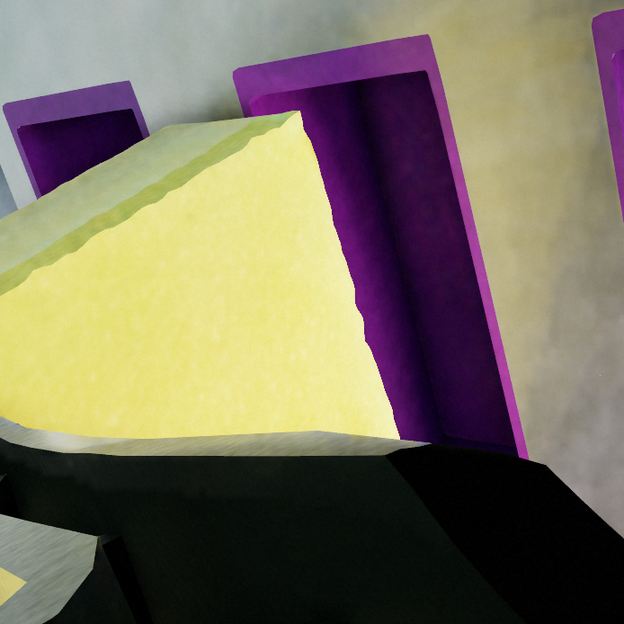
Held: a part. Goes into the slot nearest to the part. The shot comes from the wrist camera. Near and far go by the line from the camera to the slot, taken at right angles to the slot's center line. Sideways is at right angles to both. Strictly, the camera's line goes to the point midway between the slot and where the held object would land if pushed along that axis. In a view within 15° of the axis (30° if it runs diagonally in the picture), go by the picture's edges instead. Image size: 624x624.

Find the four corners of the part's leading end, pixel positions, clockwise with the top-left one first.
[175, 116], [307, 108], [456, 607], [327, 554]
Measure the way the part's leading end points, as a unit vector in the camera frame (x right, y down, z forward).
[0.65, -0.42, 0.63]
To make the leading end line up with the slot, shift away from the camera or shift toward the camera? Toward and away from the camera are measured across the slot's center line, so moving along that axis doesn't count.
toward
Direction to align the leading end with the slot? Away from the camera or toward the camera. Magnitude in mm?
toward, 6.1 mm
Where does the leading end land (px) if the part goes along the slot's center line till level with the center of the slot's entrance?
[332, 349]
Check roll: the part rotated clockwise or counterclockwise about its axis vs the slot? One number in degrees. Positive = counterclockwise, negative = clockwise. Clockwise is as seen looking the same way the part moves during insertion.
1
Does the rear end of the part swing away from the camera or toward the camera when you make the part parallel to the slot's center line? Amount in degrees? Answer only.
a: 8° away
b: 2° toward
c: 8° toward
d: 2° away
c
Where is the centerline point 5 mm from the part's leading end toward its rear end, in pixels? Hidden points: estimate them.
[294, 390]
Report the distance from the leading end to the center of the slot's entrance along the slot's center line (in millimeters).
4.0 mm
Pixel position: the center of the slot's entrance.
[404, 356]
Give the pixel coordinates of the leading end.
[319, 367]
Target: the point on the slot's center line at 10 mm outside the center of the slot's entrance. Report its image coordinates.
[373, 407]
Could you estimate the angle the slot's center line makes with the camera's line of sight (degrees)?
42°
